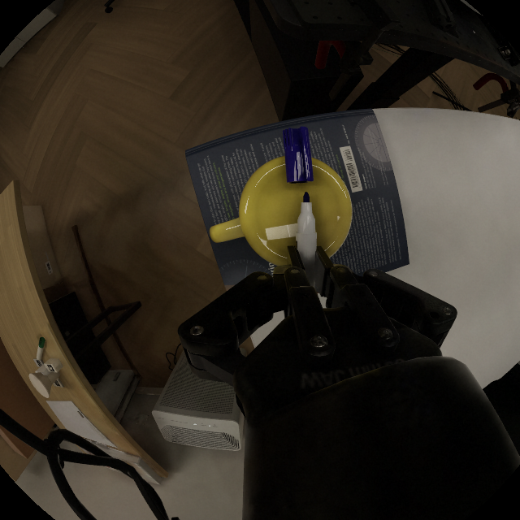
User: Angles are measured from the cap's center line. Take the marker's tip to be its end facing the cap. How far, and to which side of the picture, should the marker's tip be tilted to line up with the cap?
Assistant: 3° to the left
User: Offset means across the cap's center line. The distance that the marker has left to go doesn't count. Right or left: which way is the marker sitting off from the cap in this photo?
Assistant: right
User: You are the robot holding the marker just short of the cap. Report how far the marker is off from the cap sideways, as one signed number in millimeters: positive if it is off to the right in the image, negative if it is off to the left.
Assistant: +5.2 mm
